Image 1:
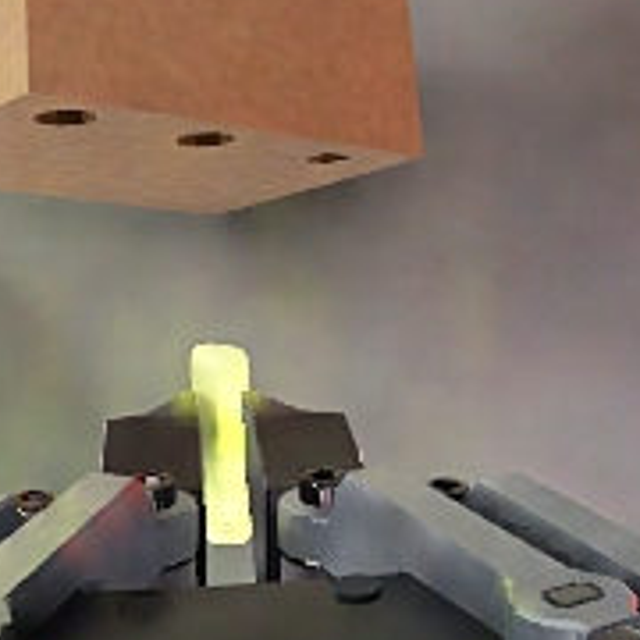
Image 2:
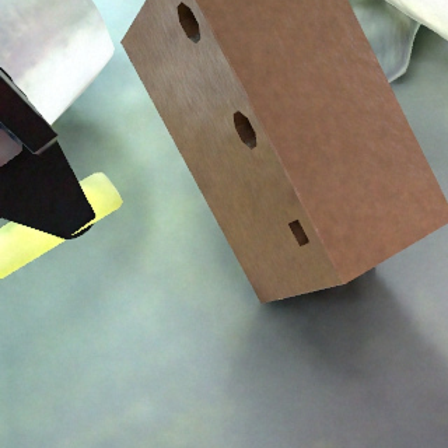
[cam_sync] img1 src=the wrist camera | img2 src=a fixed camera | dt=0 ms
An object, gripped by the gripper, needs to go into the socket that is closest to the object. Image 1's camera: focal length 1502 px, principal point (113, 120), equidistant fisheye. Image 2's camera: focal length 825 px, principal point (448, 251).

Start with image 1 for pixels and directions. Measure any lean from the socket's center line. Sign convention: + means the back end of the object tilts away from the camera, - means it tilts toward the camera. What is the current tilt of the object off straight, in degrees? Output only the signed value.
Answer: +12
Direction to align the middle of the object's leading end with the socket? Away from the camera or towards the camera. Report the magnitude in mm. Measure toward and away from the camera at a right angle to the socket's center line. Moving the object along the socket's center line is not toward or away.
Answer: 0 mm
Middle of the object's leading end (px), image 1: (217, 345)
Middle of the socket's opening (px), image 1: (205, 139)
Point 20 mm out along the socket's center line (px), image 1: (212, 267)
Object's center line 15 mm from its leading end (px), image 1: (220, 443)
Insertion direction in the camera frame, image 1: [-0.04, -0.97, 0.26]
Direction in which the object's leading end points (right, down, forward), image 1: [-0.04, -1.00, 0.06]
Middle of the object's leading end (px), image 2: (114, 185)
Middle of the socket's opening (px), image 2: (244, 130)
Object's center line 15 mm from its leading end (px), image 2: (48, 224)
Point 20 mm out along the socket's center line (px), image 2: (166, 163)
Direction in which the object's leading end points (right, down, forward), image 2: [0.74, -0.56, 0.38]
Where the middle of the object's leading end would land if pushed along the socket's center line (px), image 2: (245, 130)
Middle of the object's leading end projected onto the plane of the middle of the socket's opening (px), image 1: (206, 139)
